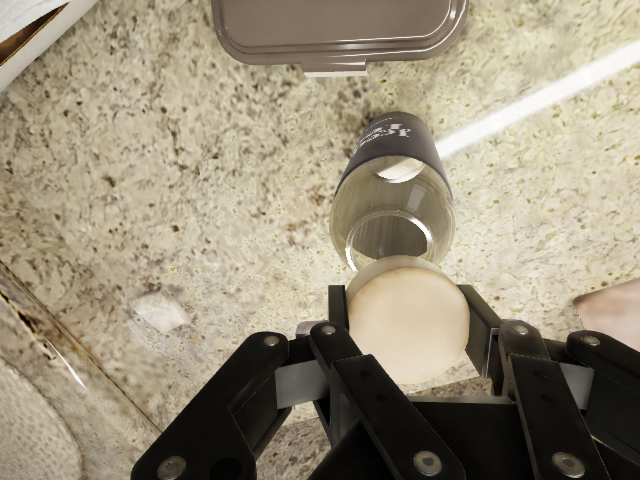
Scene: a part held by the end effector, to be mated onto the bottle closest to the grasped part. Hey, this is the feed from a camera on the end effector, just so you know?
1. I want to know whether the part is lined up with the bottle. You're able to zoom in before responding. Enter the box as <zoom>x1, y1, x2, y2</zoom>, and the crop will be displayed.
<zoom>250, 110, 520, 380</zoom>
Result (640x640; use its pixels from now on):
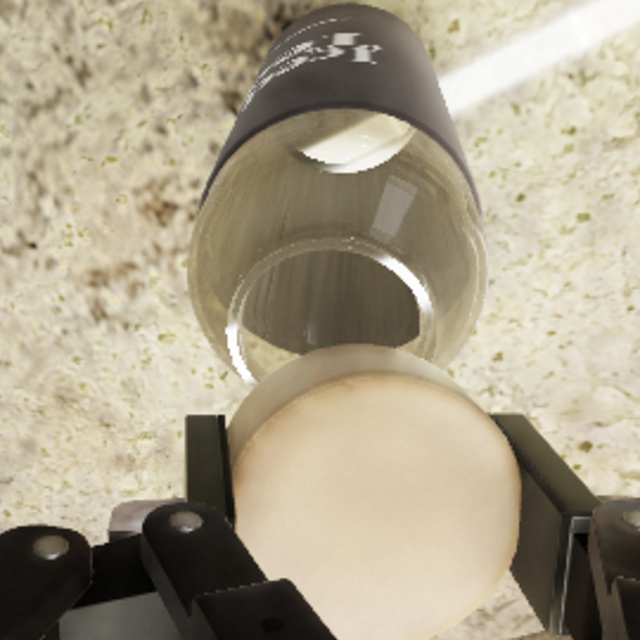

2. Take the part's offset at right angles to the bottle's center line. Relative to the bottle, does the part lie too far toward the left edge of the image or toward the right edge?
It lies too far toward the right edge.

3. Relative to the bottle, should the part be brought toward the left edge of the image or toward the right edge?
It should be brought toward the left edge.

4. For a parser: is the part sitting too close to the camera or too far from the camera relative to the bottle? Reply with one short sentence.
It is too far from the camera.

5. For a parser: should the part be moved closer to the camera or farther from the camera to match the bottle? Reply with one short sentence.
It should be moved closer to the camera.

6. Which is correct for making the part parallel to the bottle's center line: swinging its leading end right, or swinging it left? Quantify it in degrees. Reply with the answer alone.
10° right

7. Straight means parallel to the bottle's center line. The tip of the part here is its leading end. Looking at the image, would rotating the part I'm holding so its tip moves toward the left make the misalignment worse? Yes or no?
Yes

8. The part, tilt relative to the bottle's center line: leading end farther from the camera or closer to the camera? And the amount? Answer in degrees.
13° farther

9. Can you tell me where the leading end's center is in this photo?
(350, 469)

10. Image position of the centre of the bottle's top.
(328, 335)

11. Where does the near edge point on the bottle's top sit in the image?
(331, 238)

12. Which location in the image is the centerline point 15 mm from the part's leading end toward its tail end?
(367, 504)

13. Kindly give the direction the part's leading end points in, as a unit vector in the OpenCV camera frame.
[0.02, -0.22, 0.97]

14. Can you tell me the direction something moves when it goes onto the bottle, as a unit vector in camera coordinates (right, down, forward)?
[0.19, -0.44, 0.88]

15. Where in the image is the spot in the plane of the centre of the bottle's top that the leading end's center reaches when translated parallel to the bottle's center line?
(351, 414)

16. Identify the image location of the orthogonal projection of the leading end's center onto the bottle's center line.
(325, 385)
